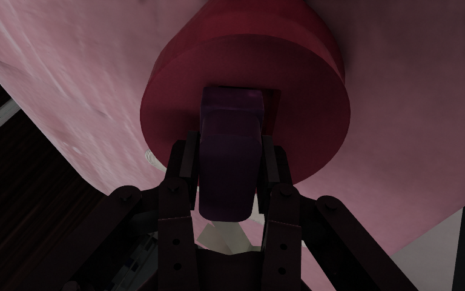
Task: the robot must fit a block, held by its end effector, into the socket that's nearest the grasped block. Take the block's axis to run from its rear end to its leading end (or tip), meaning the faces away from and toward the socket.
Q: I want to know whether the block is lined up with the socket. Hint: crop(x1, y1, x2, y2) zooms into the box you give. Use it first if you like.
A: crop(130, 30, 330, 230)
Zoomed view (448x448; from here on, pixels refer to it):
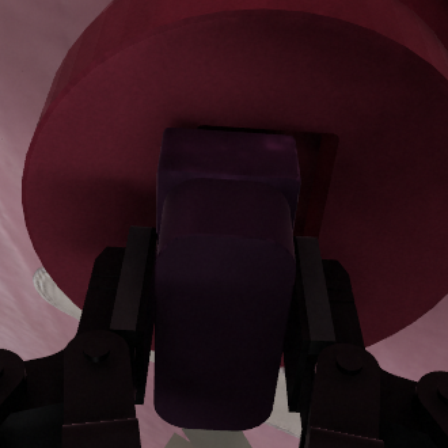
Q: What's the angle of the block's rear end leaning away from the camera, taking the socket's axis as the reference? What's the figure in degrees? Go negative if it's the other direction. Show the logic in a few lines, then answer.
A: If it were straight, the block would be seen about 43° from end-on
It's seen about 37° from end-on
Its rear end leans 43 - 37 = 6° closer to the camera, so its leading end points farther from the camera
So: -6
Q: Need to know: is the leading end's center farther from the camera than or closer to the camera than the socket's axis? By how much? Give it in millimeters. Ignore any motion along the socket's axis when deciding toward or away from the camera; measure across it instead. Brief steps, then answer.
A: Leading end at [221, 237], socket at [255, 230]
Gap along the axis ≈ 7.5 mm
Pushed straight in, it lands at [221, 219]
Its miss has a component of 11.5 px closer to the camera
Scale that way ≈ 2.75 px/mm
Offset = 11.5 / 2.75 = 4.2 mm
So: closer, 4.2 mm
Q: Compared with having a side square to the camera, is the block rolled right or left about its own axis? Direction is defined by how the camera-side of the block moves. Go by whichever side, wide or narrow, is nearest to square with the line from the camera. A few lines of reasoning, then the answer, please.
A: Across its leading end, its midline runs from [161, 234] to [280, 241]
Square to the camera, that would run from [161, 236] to [281, 239]
So it's rolled about 3° right
So: right
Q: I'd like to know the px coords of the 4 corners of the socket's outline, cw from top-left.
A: [195, 124], [340, 134], [302, 313], [188, 307]
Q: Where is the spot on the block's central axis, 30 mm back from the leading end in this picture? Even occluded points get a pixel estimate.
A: [219, 316]
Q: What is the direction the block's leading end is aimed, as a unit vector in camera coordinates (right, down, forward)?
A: [0.00, -0.62, 0.78]
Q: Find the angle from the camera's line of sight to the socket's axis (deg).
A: 42°
